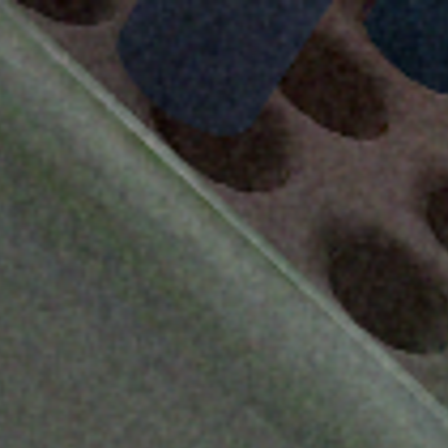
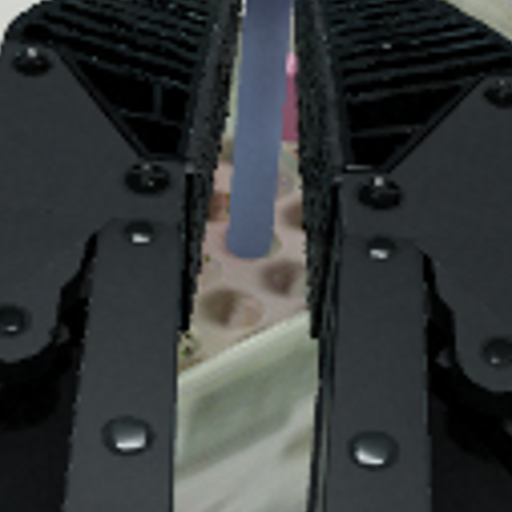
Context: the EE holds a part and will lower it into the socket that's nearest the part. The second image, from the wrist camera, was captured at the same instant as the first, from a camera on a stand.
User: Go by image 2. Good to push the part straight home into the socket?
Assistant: Not yet. Shift the part 2 mm right and 3 mm away from the camera. Then slide it straight in.
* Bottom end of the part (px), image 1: (187, 78)
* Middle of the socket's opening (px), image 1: (221, 137)
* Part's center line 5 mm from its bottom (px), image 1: (227, 14)
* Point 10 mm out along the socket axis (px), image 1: (298, 9)
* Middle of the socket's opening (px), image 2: (258, 242)
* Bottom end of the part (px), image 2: (248, 244)
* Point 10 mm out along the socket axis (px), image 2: (261, 206)
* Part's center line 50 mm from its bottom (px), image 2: (266, 29)
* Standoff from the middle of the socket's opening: 2 mm
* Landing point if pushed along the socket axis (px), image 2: (248, 251)
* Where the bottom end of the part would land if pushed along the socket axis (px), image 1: (173, 103)

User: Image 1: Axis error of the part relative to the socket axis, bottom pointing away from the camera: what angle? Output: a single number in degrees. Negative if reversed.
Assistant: 0
